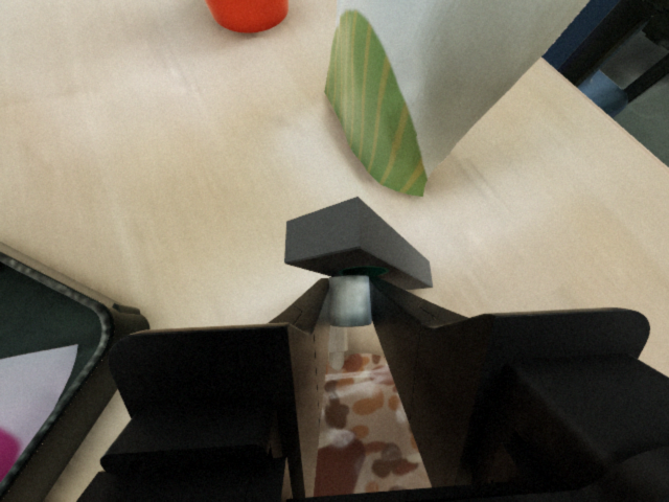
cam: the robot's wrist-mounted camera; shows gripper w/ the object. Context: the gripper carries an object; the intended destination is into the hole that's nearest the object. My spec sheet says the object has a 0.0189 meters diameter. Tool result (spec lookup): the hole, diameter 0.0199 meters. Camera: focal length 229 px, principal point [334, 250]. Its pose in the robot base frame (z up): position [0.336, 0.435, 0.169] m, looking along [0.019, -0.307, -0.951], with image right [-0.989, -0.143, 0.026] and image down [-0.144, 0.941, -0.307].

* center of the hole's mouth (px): [363, 272]
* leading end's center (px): [348, 276]
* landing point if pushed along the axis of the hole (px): [348, 274]
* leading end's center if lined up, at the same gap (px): [363, 274]
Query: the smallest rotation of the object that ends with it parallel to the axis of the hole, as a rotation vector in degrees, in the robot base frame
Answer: [6, 1, -1]
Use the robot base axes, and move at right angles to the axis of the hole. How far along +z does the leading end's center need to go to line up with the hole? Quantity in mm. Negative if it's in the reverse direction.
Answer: 4.7
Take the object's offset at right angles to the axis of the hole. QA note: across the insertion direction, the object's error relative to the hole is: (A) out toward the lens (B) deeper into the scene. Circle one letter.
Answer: B
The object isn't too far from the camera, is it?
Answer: Yes, it is.
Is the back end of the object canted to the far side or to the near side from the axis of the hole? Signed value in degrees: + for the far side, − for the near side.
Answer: 5.8
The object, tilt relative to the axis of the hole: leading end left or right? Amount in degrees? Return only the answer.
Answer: 0.7° left
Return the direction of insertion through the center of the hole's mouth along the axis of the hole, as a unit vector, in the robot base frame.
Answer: [0.15, -0.99, 0.00]
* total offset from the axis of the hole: 8.0 mm
